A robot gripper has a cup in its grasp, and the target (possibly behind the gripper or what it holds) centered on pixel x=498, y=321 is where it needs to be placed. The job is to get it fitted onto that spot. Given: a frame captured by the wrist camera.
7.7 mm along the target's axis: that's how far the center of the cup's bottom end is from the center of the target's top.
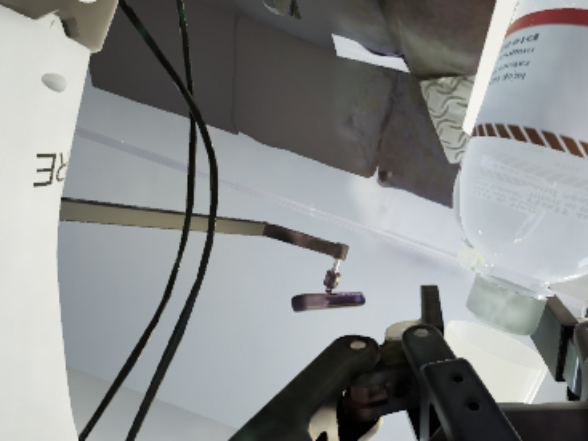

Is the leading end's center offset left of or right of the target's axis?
Right
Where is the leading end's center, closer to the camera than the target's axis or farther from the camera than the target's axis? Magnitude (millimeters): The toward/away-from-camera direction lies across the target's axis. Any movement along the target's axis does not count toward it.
Hard to tell from this view: probably between 7.0 mm closer and 5.0 mm farther. I'd look again from closer, or from another side.
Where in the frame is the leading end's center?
(496, 342)
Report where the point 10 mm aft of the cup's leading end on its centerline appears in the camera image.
(487, 367)
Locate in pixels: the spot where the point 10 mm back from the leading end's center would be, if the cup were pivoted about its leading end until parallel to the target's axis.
(488, 367)
